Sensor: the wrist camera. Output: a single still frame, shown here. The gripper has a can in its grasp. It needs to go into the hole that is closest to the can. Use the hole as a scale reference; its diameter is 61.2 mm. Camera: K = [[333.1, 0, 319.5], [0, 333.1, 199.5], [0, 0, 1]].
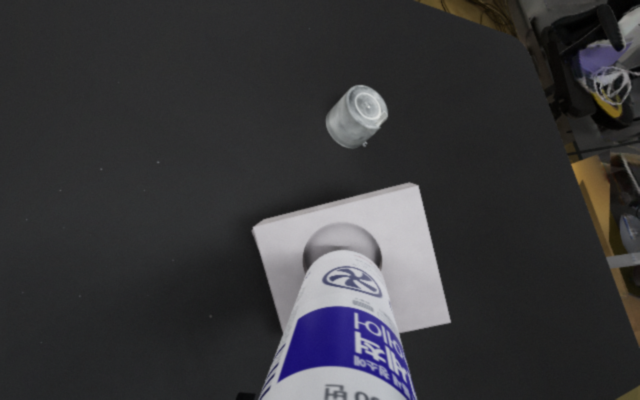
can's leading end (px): [344, 287]
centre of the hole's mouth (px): [342, 261]
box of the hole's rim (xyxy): [302, 222, 382, 299]
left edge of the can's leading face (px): [305, 284]
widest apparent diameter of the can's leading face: 78 px
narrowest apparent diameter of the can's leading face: 74 px
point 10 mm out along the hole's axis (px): [341, 265]
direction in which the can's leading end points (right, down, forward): [0.09, -0.13, 0.99]
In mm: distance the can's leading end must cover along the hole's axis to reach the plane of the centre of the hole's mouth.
Can't tell exactly at this size: probably 0 to 21 mm. A closer look would settle it.
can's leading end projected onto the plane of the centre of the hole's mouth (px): [344, 283]
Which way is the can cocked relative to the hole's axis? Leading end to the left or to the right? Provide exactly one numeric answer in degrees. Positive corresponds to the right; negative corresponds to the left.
0
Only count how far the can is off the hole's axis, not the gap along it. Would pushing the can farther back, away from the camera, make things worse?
Yes
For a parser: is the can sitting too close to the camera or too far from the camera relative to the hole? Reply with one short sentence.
It is too far from the camera.
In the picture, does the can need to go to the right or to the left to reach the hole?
It needs to go to the left.
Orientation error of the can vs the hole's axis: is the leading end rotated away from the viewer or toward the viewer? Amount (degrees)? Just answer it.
toward, 1°
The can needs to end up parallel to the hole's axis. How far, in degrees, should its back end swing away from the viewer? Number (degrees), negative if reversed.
-1
